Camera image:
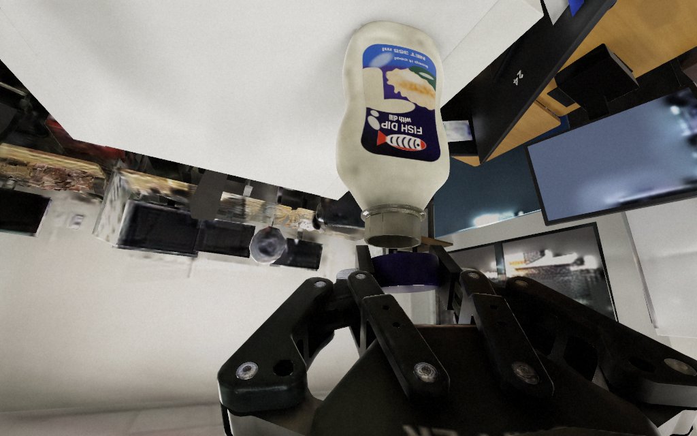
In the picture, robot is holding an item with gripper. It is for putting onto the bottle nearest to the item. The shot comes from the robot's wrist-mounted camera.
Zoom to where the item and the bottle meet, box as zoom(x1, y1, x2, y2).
zoom(340, 170, 480, 310)
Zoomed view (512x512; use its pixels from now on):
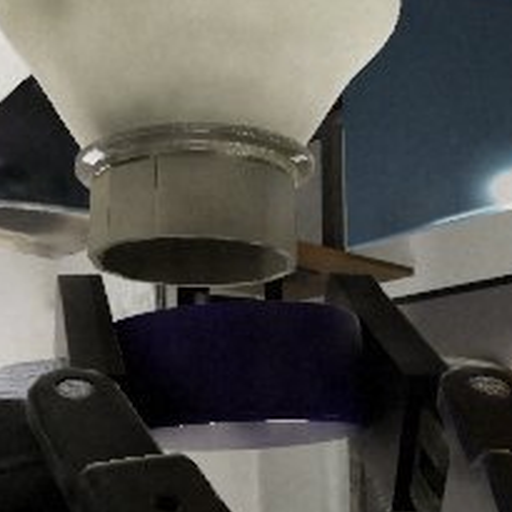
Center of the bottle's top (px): [191, 263]
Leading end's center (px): [224, 328]
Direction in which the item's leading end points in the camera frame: [-0.01, -0.93, 0.36]
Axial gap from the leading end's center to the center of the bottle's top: 12.0 mm
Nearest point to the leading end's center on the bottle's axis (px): [191, 334]
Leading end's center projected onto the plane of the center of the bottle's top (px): [224, 255]

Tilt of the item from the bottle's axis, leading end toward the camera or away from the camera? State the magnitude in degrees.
Away, 1°

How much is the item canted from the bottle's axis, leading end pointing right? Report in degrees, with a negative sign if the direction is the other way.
-5

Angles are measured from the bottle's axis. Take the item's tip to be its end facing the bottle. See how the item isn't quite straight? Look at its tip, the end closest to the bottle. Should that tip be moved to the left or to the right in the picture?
Right

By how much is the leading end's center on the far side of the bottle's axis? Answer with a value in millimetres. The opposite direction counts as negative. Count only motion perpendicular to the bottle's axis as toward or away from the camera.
-6.1
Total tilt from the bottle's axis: 5°
